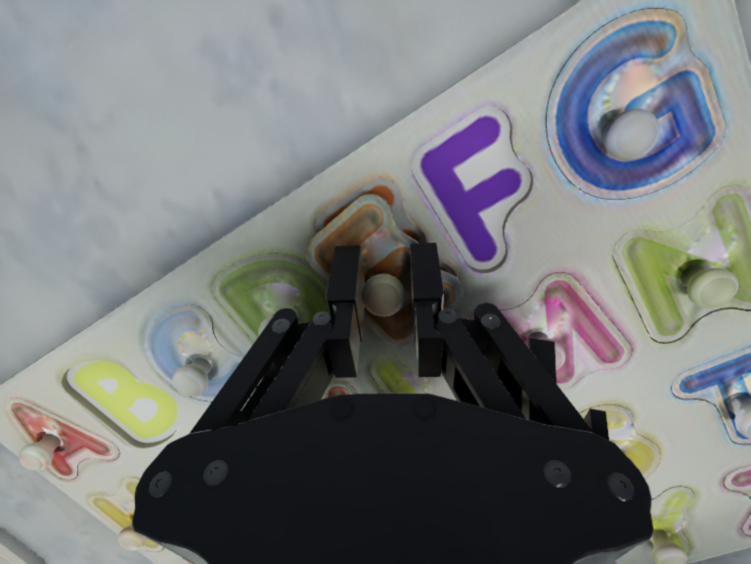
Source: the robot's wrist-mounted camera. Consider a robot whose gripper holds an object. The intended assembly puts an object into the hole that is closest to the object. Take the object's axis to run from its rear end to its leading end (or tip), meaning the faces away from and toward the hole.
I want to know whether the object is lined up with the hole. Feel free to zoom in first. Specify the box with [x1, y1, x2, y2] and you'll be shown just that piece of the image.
[300, 150, 550, 400]
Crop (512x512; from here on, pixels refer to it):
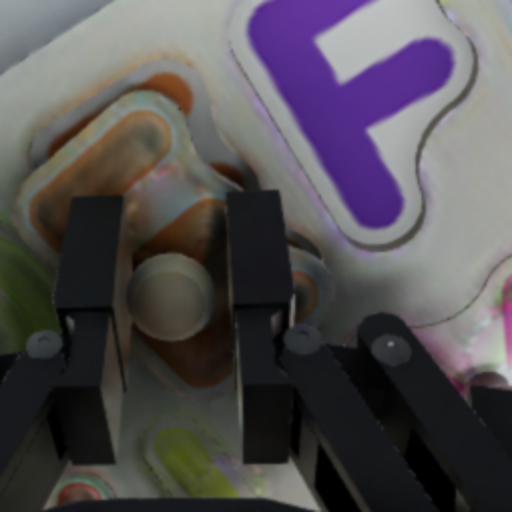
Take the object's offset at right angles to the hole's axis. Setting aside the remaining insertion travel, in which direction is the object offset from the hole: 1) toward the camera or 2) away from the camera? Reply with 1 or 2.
2
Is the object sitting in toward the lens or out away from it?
out
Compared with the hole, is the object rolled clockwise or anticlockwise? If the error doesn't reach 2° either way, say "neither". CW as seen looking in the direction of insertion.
Anticlockwise
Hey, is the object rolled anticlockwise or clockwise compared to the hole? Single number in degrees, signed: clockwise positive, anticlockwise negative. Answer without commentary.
-8
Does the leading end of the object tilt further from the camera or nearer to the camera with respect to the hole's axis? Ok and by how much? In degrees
Further, 7°
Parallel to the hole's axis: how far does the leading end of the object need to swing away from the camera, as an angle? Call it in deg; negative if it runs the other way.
-7
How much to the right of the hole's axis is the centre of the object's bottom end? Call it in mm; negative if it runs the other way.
0
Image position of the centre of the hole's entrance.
[176, 217]
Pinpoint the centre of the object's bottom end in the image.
[175, 249]
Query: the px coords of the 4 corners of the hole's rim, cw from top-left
[6, 151], [174, 35], [339, 280], [177, 369]
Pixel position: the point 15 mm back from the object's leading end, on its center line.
[170, 281]
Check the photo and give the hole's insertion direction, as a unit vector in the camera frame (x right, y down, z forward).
[0.07, -0.43, 0.90]
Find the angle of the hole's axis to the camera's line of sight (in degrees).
22°
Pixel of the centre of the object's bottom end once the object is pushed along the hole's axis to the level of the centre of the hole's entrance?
[176, 233]
